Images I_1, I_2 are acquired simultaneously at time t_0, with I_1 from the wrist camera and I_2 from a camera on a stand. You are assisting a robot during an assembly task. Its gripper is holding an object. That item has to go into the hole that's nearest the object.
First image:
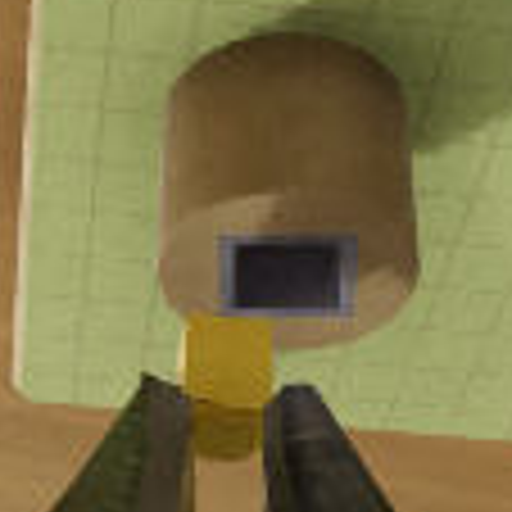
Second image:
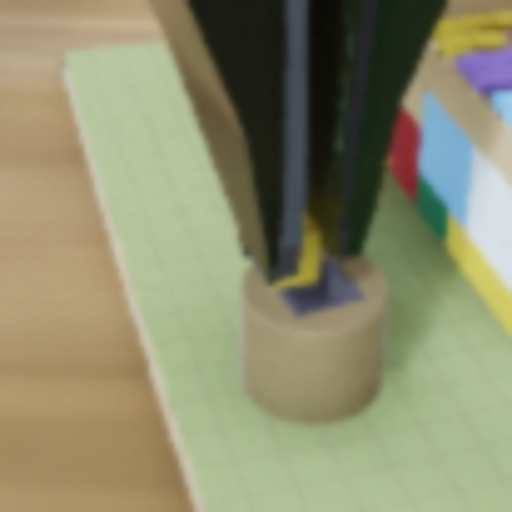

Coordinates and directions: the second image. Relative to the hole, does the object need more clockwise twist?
No.
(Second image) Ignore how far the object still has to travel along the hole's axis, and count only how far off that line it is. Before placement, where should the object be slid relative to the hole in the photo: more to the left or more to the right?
It should be slid more to the right.
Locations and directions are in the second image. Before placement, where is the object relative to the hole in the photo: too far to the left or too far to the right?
It's too far to the left.
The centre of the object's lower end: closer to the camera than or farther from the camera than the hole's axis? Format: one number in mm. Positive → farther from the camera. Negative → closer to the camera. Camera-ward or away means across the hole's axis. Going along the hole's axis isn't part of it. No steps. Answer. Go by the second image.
-5
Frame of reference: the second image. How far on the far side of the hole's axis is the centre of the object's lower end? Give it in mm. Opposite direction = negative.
-5
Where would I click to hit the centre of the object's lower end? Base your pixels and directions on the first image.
(223, 341)
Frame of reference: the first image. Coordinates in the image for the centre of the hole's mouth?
(287, 277)
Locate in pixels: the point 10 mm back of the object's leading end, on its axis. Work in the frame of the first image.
(222, 432)
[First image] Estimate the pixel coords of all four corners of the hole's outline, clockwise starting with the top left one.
(232, 242), (345, 243), (339, 309), (233, 309)
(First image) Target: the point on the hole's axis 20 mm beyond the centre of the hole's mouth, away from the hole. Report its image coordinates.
(290, 460)
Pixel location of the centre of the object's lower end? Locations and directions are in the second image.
(288, 271)
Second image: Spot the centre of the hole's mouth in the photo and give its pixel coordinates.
(315, 286)
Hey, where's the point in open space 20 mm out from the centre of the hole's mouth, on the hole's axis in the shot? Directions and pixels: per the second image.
(319, 185)
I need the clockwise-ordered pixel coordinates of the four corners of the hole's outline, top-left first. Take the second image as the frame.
(274, 276), (329, 262), (356, 296), (300, 311)
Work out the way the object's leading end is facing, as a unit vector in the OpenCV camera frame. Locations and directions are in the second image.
[-0.06, 0.93, 0.35]
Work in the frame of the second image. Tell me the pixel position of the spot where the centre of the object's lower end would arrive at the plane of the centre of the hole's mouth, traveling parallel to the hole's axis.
(287, 301)
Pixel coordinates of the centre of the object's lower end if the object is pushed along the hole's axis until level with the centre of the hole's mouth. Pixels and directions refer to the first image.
(223, 289)
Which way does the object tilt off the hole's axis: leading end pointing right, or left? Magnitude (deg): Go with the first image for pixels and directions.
0°
